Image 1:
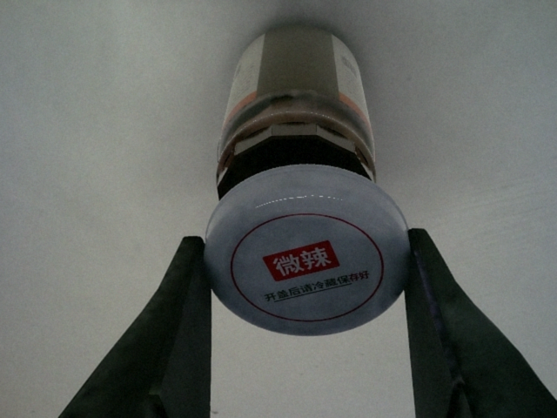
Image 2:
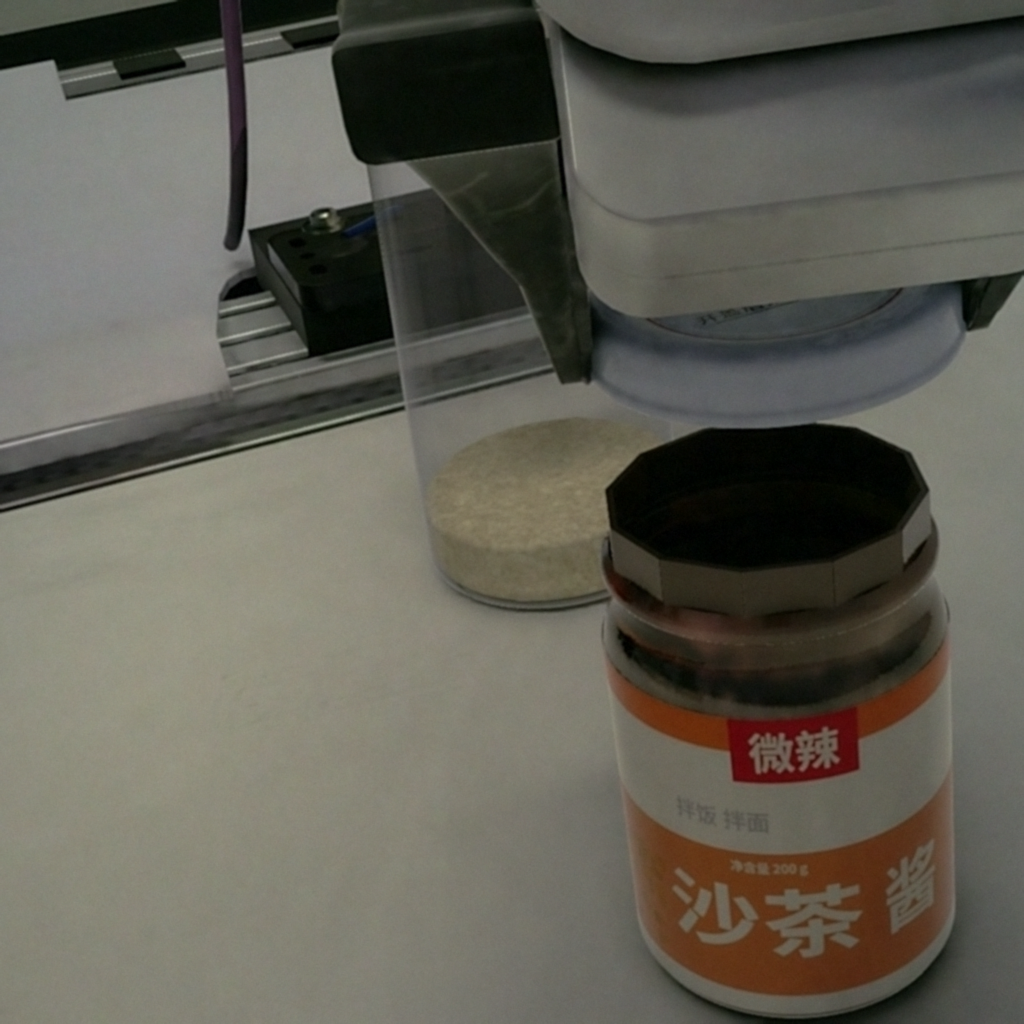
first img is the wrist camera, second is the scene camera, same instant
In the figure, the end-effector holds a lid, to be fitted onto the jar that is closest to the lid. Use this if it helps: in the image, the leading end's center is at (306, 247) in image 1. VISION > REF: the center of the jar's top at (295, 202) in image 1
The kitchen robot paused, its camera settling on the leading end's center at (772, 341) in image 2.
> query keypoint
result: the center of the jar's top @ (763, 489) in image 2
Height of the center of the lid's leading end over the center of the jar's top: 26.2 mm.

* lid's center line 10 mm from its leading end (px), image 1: (306, 270)
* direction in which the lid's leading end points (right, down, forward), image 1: [0.04, -0.63, 0.78]
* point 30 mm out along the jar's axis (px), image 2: (751, 328)
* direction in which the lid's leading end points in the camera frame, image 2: [0.14, 0.86, 0.49]
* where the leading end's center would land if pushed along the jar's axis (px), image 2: (781, 480)
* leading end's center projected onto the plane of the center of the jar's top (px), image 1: (305, 197)
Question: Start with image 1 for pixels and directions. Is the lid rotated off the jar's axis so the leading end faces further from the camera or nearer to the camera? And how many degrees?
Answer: 1 deg nearer
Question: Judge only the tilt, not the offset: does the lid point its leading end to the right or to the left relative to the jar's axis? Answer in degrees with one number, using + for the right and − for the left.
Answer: 1
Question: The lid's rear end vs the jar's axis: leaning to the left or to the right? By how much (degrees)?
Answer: 1 deg left
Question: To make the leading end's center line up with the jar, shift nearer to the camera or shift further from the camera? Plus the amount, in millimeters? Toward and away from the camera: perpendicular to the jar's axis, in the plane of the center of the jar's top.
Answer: 2.5 mm further
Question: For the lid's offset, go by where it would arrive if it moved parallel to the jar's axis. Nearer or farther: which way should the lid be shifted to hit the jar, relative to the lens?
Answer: Farther
